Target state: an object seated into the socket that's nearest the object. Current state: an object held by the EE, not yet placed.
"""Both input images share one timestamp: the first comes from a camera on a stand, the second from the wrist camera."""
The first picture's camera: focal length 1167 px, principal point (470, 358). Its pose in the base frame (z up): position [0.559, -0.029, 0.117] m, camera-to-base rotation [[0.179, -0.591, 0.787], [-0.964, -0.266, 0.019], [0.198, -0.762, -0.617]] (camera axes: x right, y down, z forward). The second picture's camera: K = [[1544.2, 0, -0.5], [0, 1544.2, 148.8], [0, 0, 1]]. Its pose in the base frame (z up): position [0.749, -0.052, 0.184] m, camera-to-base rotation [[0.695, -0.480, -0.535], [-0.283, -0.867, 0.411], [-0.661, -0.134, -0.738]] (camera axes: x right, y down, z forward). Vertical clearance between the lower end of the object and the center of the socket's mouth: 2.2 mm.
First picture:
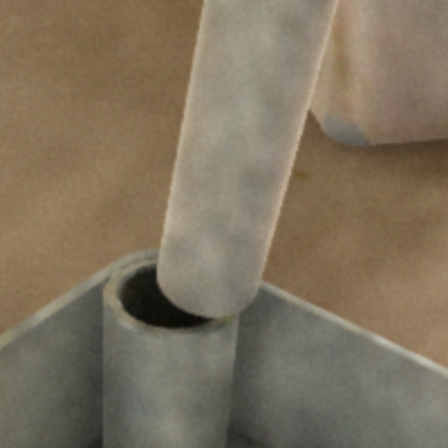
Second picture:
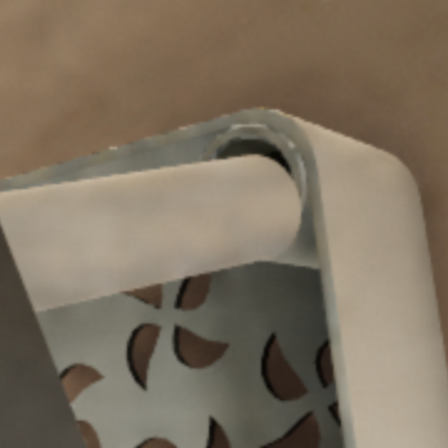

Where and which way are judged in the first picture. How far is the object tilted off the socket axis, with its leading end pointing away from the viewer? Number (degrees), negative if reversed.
12
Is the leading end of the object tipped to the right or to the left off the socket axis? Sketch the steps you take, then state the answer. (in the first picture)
Leading end at (207, 280)
30 mm back along its center line: (250, 91)
If it were straight, that would be at (224, 52)
The difference has a component of 27.4 px to the right
At about 9.8 px/mm, that's 27.4 / 9.8 = 2.8 mm
Its back end leans asin(2.8 / 30) = 5° that way, so its leading end points to the left
Answer: left
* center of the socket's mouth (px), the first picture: (172, 295)
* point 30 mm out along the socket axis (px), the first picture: (183, 69)
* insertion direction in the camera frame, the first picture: [-0.20, 0.76, 0.62]
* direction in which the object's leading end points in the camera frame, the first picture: [-0.31, 0.60, 0.74]
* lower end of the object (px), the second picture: (259, 206)
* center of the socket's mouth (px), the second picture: (245, 189)
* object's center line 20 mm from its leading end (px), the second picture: (147, 227)
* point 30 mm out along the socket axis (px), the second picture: (90, 156)
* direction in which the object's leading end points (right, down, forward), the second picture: [0.72, -0.09, 0.69]
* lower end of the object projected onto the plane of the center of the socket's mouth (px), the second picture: (269, 208)
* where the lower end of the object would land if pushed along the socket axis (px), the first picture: (206, 294)
